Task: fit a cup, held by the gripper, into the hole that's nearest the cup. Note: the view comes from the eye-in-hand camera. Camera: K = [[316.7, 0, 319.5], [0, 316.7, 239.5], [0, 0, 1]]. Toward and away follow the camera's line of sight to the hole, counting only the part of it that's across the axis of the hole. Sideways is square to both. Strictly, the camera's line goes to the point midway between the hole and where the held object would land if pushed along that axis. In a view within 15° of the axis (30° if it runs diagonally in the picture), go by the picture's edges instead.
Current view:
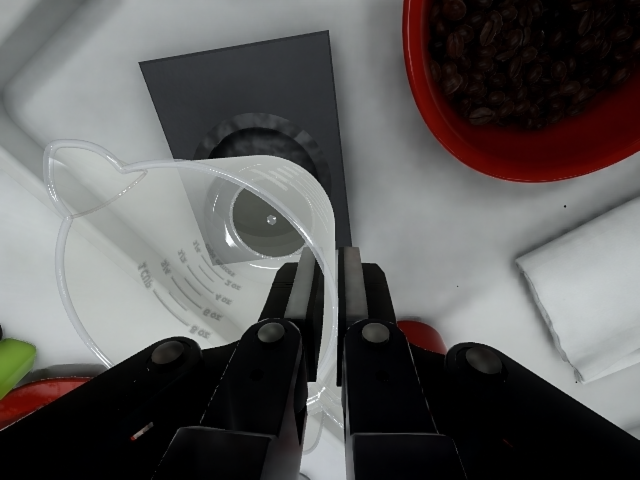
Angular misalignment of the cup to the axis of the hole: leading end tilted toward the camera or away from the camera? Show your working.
Leading end at (272, 219)
50 mm back along its center line: (238, 258)
If it were straight, that would be at (256, 273)
The difference has a component of 7.6 px toward the camera
At about 2.13 px/mm, that's 7.6 / 2.13 = 3.6 mm
Its back end leans asin(3.6 / 50) = 4° that way, so its leading end points away from the camera
Answer: Away

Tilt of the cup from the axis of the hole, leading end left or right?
Right
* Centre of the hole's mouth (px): (262, 186)
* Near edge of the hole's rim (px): (280, 132)
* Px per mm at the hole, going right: 1.6
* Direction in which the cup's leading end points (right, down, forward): [0.12, -0.36, 0.93]
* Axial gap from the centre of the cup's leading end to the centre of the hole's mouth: 41.6 mm
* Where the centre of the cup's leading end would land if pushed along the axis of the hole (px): (279, 192)
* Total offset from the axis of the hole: 11.6 mm
